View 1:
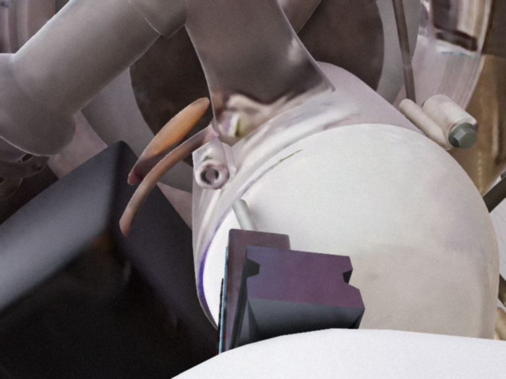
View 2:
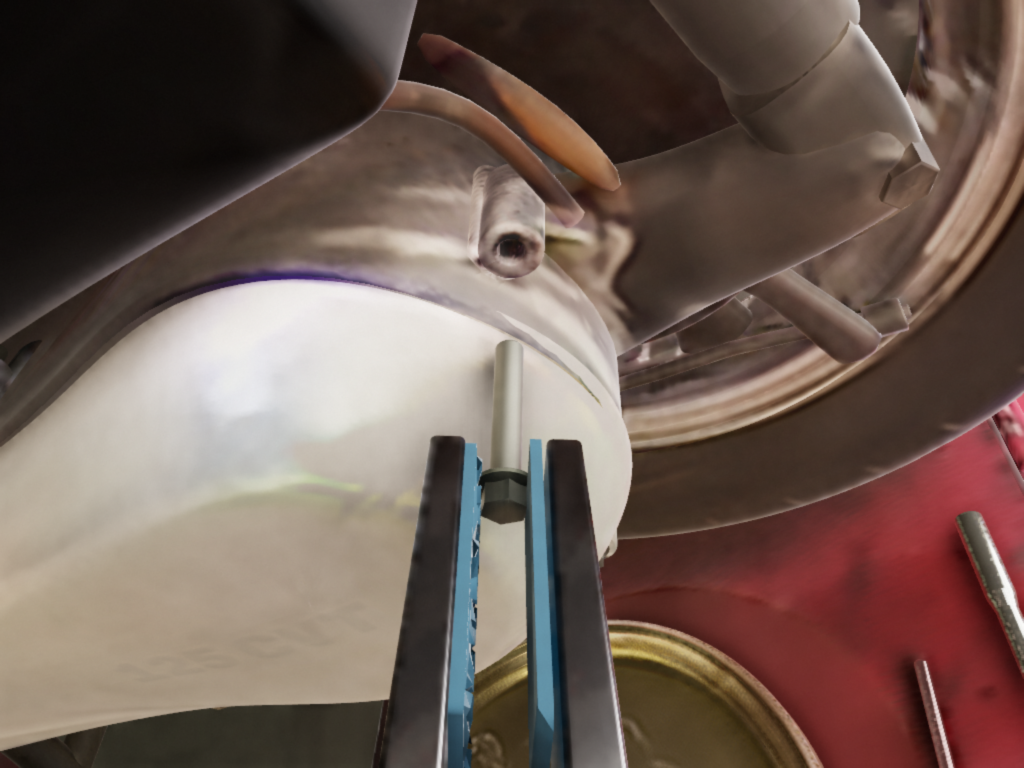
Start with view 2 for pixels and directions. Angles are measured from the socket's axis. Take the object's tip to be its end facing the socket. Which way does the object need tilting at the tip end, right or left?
Right

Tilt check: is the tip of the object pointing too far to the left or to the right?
left

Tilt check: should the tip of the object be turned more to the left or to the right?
right

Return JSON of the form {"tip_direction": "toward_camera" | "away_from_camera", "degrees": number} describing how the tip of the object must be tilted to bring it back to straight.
{"tip_direction": "away_from_camera", "degrees": 7}

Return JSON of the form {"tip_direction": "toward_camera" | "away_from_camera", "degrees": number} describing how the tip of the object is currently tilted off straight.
{"tip_direction": "toward_camera", "degrees": 7}

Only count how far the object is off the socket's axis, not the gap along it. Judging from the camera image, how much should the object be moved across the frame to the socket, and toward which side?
1.3 mm toward the left

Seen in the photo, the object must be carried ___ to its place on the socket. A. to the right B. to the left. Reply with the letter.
B

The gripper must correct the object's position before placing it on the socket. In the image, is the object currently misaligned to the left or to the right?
To the right

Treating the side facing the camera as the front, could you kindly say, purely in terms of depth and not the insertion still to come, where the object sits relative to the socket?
Behind it

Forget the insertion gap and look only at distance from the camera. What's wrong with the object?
Too far from the camera.

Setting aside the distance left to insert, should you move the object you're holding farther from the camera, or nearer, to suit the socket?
Nearer
